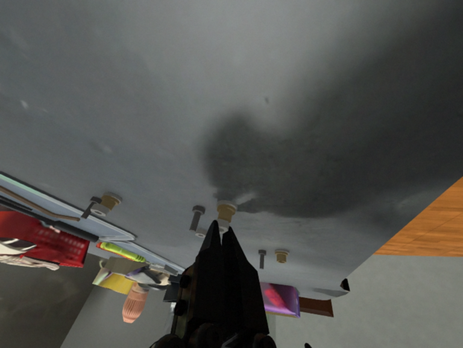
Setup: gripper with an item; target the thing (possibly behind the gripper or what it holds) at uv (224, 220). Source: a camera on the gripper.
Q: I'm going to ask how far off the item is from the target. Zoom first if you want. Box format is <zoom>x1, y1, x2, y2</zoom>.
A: <zoom>160, 170, 260, 270</zoom>
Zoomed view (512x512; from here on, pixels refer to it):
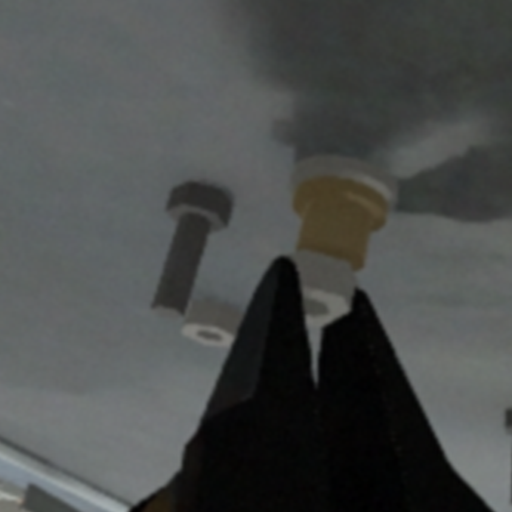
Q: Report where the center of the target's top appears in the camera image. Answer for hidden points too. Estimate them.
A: (329,258)
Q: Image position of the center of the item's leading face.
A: (315,272)
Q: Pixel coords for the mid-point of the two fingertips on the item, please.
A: (310,269)
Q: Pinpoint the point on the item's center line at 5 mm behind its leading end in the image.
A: (308,307)
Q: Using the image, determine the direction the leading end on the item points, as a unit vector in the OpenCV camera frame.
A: [0.14, -0.72, 0.68]
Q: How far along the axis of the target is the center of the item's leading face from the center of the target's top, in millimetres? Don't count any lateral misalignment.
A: 3 mm
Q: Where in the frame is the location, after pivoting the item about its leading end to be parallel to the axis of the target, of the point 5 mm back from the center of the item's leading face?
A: (308,308)
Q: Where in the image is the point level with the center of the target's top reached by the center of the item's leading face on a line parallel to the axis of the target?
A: (319,255)
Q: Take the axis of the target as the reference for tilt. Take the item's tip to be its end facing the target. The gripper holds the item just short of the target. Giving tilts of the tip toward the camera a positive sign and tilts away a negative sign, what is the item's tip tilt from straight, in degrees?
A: -4.6°
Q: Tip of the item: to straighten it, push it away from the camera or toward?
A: Toward
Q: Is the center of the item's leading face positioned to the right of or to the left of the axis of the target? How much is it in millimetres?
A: 2 mm left
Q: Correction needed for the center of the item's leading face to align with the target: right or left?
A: Right
